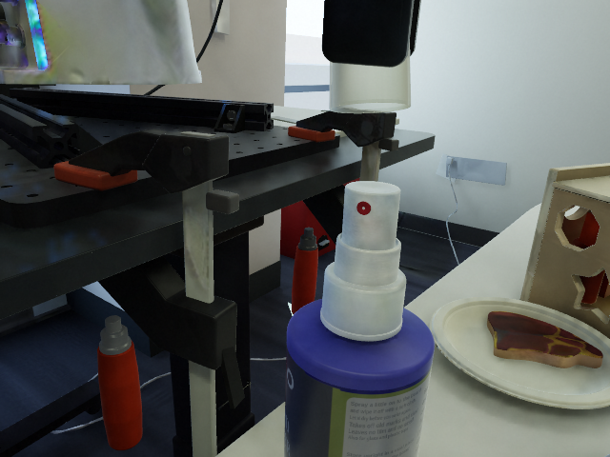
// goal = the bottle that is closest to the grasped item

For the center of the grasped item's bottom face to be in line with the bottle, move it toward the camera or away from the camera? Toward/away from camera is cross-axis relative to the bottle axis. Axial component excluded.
toward
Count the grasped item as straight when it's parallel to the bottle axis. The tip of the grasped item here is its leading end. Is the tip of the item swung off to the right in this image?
Yes.
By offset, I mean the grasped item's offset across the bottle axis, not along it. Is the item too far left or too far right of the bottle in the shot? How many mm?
Left, 3.1 mm
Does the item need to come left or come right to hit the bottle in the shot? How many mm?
Right, 3.1 mm
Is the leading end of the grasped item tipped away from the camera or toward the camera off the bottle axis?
away
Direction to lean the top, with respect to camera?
Away from the camera.
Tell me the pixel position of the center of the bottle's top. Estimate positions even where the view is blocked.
[372, 186]
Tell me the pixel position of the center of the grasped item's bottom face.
[369, 107]
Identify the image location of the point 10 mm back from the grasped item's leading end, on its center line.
[369, 72]
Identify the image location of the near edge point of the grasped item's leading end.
[368, 113]
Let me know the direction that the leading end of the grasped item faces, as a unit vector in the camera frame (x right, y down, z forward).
[0.06, 0.93, 0.37]
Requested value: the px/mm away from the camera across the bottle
0.8
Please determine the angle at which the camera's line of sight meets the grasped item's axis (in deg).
83°
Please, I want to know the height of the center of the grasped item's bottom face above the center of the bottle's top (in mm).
23.4 mm
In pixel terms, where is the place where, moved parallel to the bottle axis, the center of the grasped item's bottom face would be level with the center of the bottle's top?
[363, 182]
